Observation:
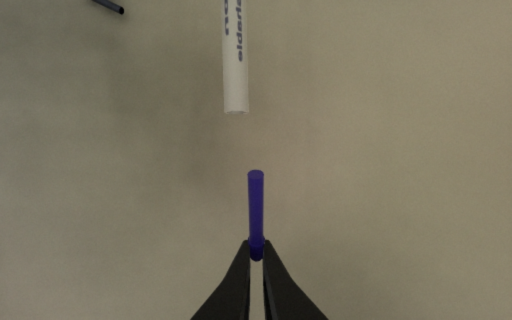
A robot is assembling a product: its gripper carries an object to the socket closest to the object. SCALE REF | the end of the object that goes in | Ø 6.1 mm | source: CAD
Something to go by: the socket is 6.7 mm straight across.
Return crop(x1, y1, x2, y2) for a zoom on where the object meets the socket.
crop(140, 90, 330, 280)
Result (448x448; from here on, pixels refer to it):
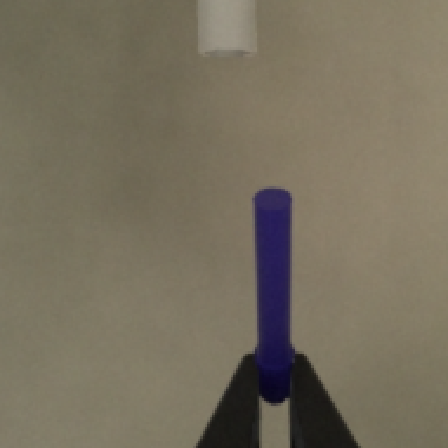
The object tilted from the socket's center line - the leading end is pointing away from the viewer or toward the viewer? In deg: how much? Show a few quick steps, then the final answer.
If it were straight, the object would be seen about 98° from end-on
It's seen about 126° from end-on
Its rear end leans 126 - 98 = 28° away from the viewer, so its leading end points toward the viewer
So: 28° toward
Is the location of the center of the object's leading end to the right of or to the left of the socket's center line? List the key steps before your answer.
Leading end at [272, 198], socket at [227, 53]
Gap along the axis ≈ 21.6 mm
Pushed straight in, it lands at [269, 55]
Its miss has a component of 41.7 px to the right
Scale that way ≈ 6.83 px/mm
Offset = 41.7 / 6.83 = 6.1 mm
So: right
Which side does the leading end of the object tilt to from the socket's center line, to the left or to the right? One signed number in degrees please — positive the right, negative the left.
-1
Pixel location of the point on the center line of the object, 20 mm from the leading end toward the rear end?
[273, 291]
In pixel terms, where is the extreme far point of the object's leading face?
[271, 187]
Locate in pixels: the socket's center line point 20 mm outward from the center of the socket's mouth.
[231, 191]
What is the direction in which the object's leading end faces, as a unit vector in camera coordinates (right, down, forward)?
[-0.01, -0.85, -0.53]
